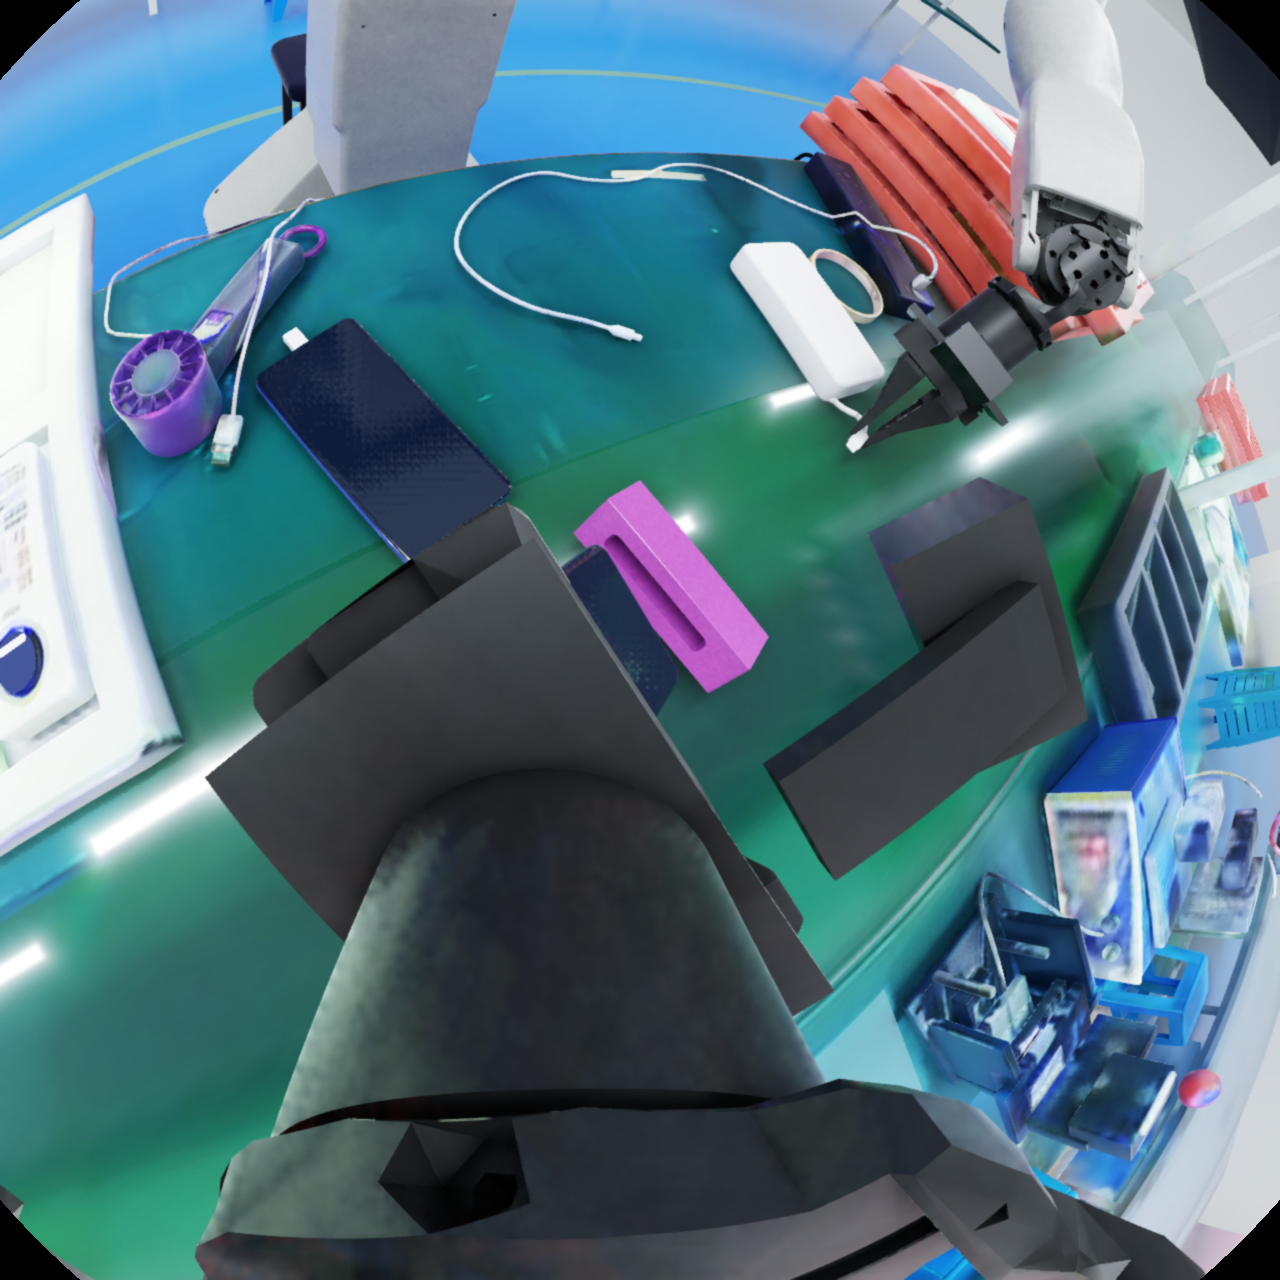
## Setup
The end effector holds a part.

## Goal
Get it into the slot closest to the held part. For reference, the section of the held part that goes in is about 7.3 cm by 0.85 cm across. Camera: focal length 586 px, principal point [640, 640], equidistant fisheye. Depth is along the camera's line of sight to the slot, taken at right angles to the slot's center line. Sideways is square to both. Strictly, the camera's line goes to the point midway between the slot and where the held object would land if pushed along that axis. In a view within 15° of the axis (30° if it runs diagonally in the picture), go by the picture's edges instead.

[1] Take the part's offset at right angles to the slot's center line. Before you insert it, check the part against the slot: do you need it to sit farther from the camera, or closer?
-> Farther
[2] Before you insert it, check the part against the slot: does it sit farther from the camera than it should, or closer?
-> Closer
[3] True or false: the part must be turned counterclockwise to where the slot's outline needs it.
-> True
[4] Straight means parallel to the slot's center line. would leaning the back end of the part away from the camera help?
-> yes
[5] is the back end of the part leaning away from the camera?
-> no
